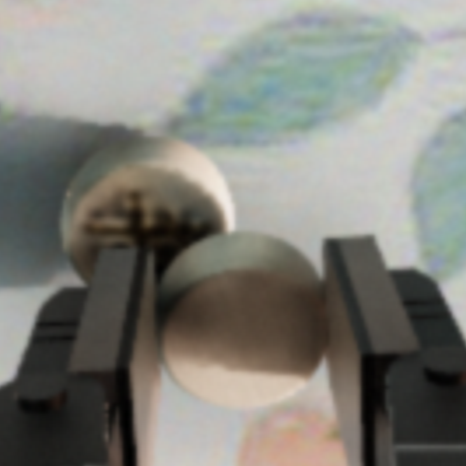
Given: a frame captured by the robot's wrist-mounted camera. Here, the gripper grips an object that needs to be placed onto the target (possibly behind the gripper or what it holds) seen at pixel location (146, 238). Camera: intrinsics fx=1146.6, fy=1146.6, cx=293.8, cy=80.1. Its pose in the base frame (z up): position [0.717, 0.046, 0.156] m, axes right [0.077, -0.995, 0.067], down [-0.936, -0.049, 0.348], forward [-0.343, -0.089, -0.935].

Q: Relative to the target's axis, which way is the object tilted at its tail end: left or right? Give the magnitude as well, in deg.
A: 0°
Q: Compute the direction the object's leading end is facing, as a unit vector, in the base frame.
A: [0.06, 0.01, -1.00]
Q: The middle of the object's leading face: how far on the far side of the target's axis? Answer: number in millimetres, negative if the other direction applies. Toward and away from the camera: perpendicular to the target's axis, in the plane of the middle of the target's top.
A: 8.3
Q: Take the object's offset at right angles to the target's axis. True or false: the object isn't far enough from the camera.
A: False
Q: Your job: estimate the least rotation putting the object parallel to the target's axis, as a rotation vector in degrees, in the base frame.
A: [0, 4, 0]
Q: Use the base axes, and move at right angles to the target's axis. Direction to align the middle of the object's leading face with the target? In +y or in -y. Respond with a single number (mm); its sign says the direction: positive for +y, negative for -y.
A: 13.8
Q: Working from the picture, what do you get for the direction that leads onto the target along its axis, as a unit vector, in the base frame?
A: [0.00, 0.00, -1.00]
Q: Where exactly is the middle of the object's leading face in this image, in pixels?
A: (240, 298)
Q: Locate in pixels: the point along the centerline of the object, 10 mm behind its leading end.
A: (242, 341)
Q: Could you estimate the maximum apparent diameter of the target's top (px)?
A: 169 px
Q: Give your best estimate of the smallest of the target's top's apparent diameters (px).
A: 148 px
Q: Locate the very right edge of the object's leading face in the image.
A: (323, 299)
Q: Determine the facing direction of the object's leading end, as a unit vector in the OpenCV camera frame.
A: [-0.07, -0.41, 0.91]
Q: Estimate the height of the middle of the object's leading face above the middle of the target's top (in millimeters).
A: 2.1 mm
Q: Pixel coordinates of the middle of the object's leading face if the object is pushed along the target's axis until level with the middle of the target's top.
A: (240, 291)
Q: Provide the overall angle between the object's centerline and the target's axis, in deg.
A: 4°
